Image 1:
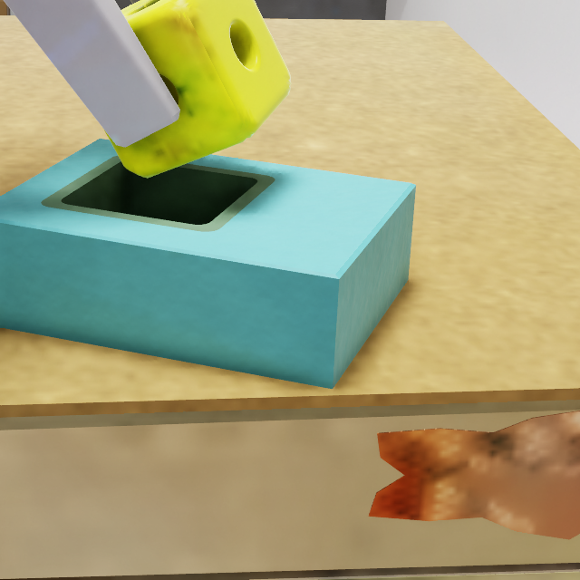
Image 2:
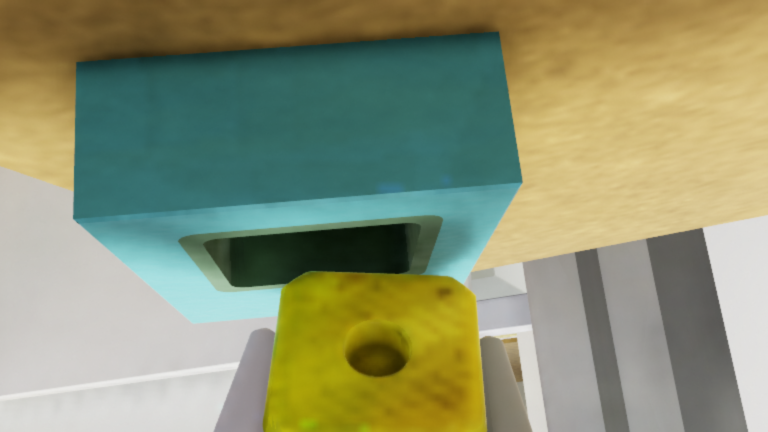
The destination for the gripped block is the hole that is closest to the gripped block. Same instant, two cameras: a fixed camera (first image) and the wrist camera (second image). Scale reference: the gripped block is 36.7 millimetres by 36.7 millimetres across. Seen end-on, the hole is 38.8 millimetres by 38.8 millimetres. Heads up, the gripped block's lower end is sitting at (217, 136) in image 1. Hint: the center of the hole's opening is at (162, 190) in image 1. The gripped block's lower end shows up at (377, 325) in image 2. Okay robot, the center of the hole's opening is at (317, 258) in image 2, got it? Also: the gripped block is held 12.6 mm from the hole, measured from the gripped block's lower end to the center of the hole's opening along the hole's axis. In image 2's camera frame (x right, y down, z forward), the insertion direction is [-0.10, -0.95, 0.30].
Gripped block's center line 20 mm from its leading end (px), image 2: (374, 411)
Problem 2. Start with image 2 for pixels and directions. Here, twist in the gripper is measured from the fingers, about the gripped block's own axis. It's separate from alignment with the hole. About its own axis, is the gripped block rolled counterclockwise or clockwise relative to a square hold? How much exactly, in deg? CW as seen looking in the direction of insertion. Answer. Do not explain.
Counterclockwise, 1°
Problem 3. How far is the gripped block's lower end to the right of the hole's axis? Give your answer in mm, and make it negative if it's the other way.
11
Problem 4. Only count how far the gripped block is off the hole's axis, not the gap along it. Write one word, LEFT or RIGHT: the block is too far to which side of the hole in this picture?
RIGHT
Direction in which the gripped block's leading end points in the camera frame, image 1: [0.44, 0.84, 0.32]
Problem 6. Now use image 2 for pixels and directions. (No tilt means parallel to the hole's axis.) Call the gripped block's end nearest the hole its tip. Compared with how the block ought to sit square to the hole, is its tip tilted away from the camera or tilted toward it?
Away from the camera
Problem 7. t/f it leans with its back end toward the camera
true
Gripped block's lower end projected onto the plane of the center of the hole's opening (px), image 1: (216, 183)
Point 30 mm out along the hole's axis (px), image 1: (162, 72)
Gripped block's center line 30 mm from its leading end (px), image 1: (161, 28)
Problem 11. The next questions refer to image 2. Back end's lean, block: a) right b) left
b
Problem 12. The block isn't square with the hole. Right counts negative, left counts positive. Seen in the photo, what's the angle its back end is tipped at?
7°
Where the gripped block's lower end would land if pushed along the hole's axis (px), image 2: (371, 266)
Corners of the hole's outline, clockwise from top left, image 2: (199, 240), (422, 221), (408, 273), (233, 288)
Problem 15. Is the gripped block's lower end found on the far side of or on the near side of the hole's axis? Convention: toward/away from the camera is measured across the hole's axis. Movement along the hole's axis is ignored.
Far side
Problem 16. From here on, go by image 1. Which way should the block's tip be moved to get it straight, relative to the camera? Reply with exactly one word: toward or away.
away
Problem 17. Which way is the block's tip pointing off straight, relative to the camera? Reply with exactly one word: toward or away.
toward
